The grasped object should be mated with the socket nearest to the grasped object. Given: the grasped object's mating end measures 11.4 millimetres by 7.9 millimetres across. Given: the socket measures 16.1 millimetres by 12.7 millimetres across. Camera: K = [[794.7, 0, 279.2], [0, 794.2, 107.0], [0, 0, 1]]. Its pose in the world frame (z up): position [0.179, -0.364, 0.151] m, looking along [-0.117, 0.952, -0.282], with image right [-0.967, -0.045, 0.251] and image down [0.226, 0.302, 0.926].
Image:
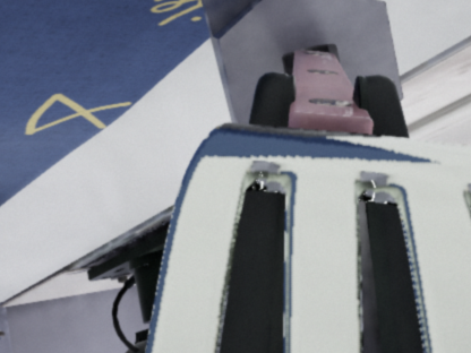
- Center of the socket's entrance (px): (312, 69)
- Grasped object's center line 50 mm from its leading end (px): (317, 84)
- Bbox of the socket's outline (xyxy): [280, 41, 344, 97]
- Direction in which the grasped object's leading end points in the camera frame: [0.02, -0.14, 0.99]
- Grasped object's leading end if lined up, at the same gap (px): (313, 69)
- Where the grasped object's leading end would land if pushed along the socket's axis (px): (313, 63)

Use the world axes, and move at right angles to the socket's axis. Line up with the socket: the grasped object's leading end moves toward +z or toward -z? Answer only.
+z

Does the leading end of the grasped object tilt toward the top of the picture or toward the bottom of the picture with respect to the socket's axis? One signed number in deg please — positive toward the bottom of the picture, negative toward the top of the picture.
-1

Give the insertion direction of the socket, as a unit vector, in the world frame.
[0.00, 0.91, -0.42]

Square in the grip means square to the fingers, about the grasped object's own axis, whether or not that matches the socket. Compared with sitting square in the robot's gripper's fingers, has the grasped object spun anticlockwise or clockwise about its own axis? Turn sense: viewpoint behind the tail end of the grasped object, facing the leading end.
Clockwise

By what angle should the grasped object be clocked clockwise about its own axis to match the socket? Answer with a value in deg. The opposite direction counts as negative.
-17

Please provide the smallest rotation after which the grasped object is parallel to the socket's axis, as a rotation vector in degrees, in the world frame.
[-1, -4, -9]

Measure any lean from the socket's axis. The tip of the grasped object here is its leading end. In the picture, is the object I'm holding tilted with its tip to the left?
No

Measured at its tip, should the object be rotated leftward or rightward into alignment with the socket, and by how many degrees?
Leftward, 10°

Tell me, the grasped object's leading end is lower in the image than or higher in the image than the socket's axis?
Higher

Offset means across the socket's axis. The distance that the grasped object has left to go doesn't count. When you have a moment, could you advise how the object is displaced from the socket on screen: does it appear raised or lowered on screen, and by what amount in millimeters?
Raised, 2 mm

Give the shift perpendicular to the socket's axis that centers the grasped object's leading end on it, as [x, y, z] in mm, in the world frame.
[0.5, 0.6, 1.4]
